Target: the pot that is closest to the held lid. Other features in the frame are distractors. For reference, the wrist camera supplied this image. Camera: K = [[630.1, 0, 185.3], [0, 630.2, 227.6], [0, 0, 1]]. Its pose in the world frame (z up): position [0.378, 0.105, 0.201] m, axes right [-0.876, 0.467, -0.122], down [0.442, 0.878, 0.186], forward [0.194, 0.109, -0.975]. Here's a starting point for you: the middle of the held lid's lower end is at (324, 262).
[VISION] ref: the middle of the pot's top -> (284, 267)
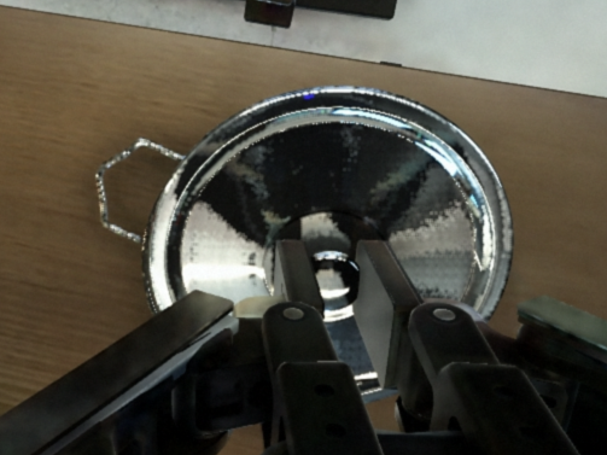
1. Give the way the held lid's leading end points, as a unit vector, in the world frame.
[-0.08, -0.22, -0.97]
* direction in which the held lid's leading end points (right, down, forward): [0.08, -0.41, 0.91]
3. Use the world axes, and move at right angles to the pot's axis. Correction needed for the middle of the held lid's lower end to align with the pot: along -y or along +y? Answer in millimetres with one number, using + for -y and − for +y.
-5.3
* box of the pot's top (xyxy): [141, 119, 437, 403]
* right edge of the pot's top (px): (437, 272)
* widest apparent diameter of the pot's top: 296 px
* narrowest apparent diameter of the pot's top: 283 px
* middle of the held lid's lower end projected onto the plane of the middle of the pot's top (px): (314, 236)
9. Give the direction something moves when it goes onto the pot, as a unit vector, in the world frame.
[0.00, 0.00, -1.00]
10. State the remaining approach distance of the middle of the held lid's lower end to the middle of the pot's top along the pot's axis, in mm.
Can't tell exactly when looking along the axis: probably 26 to 49 mm. A look from the side would settle it.
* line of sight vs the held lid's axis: 28°
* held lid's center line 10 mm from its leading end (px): (328, 279)
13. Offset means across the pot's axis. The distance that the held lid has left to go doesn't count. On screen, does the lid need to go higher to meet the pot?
No
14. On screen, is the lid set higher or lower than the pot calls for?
higher
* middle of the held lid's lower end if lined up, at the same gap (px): (288, 299)
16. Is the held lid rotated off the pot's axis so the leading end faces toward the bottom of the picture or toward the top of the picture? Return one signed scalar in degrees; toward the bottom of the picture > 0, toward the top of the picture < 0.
-13
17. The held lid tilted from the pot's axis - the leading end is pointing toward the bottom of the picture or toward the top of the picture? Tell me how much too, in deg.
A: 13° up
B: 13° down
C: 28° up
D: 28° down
A
